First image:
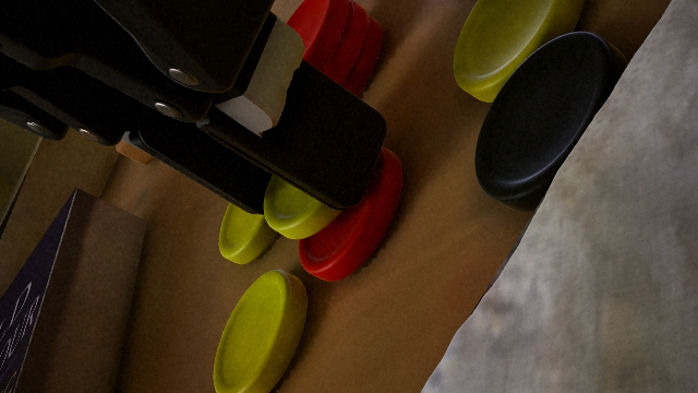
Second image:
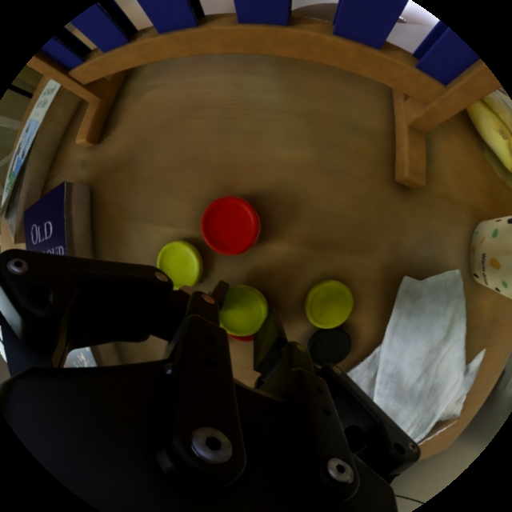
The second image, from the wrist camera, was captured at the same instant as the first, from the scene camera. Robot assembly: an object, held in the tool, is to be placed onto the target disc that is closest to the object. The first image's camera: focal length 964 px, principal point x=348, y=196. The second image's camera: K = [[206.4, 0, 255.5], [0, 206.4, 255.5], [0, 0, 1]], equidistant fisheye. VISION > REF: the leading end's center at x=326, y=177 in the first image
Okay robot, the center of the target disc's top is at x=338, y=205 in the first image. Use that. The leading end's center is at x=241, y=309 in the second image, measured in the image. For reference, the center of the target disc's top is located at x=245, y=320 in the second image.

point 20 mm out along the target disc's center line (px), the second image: x=240, y=335
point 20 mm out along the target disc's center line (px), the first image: x=260, y=163
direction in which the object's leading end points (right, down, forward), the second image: [-0.04, -0.13, 0.99]
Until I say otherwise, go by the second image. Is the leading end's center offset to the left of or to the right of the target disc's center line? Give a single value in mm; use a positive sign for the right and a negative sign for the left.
-4
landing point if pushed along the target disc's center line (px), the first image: x=335, y=182
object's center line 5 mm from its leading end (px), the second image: x=241, y=312
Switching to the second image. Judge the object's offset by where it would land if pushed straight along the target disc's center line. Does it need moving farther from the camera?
Yes.
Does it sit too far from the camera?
No.
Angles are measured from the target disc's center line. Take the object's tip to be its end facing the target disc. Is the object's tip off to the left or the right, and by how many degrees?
The left, 6°
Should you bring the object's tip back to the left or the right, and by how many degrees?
The right, 6°
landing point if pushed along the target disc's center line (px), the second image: x=242, y=308
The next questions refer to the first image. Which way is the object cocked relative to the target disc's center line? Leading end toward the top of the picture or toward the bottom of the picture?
down
